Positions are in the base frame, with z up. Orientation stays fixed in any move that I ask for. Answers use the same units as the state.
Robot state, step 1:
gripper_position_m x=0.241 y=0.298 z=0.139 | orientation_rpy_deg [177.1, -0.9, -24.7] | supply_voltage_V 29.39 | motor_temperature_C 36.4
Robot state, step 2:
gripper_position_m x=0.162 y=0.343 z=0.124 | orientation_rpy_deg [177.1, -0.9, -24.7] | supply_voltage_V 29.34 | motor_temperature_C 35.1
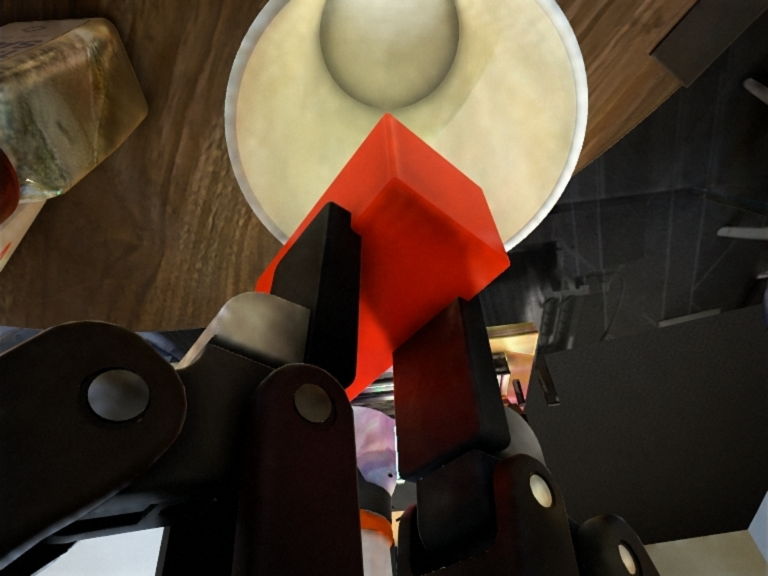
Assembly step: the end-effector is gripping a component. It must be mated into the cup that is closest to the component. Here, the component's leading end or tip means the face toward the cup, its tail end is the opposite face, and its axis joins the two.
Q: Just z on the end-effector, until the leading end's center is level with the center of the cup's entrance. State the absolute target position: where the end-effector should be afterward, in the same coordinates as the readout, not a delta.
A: x=0.162 y=0.343 z=0.111
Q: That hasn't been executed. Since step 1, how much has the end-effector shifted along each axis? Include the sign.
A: x=-0.079 y=0.045 z=-0.015
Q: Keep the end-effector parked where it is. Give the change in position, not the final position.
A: x=0.000 y=0.000 z=0.000
